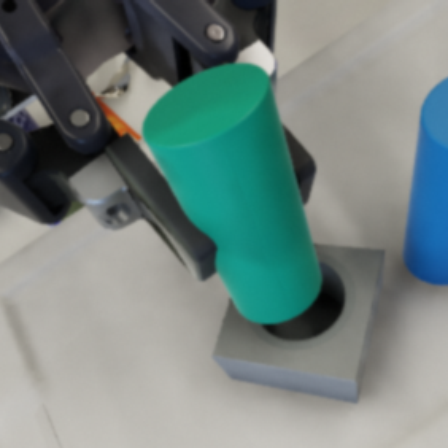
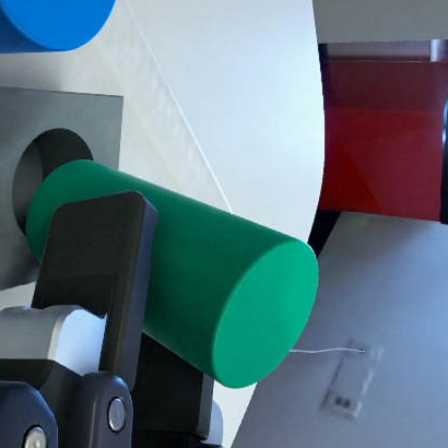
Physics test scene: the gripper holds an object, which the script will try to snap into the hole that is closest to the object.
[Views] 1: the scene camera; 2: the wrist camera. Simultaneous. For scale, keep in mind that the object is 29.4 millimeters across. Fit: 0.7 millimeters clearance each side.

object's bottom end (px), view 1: (277, 288)
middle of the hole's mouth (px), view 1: (298, 298)
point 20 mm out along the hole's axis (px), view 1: (288, 264)
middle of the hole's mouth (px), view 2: (57, 188)
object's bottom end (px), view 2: (73, 215)
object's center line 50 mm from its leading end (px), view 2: (229, 296)
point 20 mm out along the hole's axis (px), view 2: (117, 200)
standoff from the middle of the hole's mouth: 6.0 mm
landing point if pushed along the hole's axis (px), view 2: (57, 212)
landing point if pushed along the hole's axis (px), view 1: (280, 297)

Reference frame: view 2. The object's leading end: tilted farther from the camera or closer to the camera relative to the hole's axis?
farther

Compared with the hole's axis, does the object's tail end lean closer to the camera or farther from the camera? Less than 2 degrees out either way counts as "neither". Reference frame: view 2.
closer

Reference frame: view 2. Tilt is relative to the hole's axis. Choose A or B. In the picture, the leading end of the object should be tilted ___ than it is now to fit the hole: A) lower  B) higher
A

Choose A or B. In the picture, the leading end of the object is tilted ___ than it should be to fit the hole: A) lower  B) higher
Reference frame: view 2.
B

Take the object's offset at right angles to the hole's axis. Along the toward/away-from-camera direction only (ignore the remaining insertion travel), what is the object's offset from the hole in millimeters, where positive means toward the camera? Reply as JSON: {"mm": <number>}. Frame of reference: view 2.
{"mm": -1.8}

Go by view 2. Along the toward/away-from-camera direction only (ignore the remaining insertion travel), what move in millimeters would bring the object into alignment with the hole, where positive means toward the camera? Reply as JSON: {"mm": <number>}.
{"mm": 1.8}

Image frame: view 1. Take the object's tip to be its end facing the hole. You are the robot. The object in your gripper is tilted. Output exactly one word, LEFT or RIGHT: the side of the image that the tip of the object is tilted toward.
RIGHT
